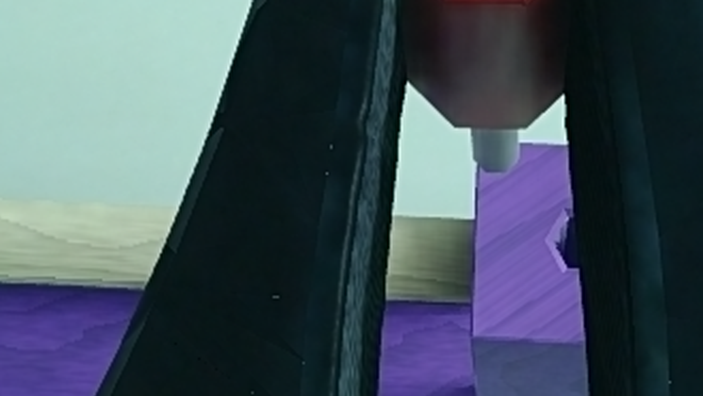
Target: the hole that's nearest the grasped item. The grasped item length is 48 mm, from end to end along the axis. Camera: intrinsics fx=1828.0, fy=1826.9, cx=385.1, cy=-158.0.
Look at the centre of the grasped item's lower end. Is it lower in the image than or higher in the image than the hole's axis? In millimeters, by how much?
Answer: 2.7 mm lower
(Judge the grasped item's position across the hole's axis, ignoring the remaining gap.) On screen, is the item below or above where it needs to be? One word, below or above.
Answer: below
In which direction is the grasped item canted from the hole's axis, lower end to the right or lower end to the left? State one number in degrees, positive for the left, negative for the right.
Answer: 0
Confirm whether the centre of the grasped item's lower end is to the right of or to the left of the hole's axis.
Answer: Left
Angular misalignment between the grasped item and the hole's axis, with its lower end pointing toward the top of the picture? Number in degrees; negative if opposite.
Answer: -5
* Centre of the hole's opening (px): [582, 241]
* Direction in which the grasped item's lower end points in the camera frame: [0.07, 0.50, 0.86]
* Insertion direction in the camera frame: [0.06, 0.43, 0.90]
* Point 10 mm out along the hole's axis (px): [585, 218]
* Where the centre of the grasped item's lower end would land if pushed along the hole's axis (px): [498, 267]
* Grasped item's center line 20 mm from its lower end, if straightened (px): [494, 94]
